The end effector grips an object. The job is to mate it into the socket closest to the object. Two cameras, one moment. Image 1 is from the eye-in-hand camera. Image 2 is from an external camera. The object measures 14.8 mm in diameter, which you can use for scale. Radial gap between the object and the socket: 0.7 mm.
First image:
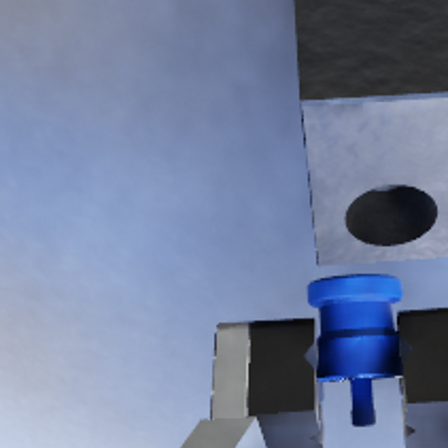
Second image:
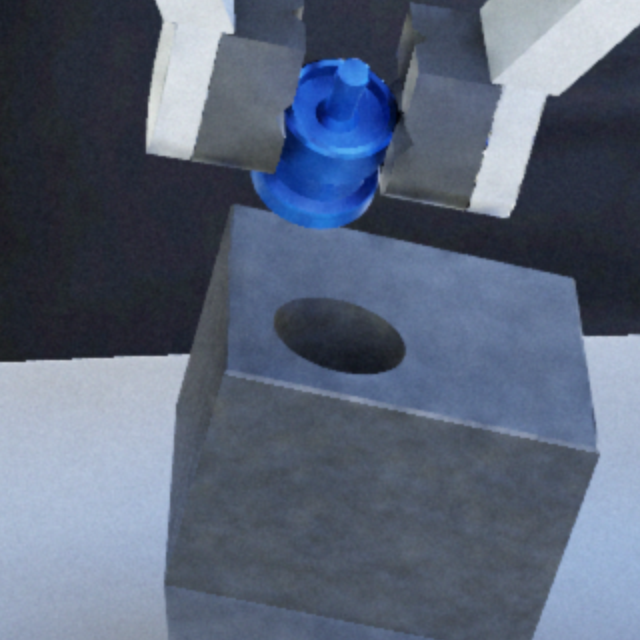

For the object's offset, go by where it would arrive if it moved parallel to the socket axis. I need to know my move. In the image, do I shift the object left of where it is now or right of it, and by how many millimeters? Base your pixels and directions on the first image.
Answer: Right of it, 7.3 mm
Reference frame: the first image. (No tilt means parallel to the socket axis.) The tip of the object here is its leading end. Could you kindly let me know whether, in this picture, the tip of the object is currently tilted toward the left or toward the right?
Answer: The tip is tilted toward the right.
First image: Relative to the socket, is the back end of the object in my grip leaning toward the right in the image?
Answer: No
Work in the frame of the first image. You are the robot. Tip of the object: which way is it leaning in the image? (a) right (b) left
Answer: a
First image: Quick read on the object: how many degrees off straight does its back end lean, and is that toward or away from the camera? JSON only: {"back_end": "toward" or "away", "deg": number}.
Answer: {"back_end": "away", "deg": 27}
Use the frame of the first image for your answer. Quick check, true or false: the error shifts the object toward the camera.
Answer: True
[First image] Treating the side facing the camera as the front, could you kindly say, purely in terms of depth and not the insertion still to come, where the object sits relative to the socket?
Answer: In front of it
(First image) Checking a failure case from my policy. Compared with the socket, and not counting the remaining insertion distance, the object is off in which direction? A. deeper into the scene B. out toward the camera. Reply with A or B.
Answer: B
